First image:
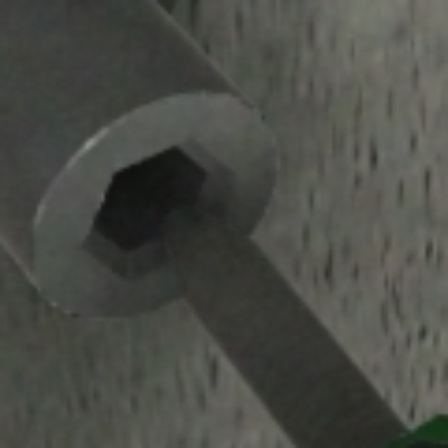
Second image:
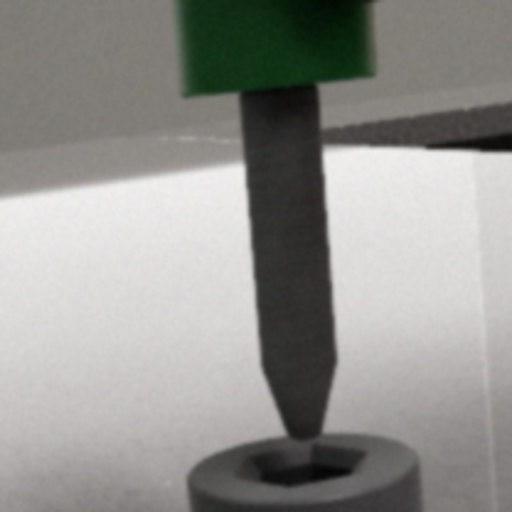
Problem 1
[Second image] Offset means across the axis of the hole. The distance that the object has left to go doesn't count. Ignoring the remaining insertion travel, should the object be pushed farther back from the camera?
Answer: Yes.
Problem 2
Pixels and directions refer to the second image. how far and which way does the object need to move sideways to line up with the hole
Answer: 0.6 mm left
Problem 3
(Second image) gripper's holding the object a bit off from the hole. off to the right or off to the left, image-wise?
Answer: to the right
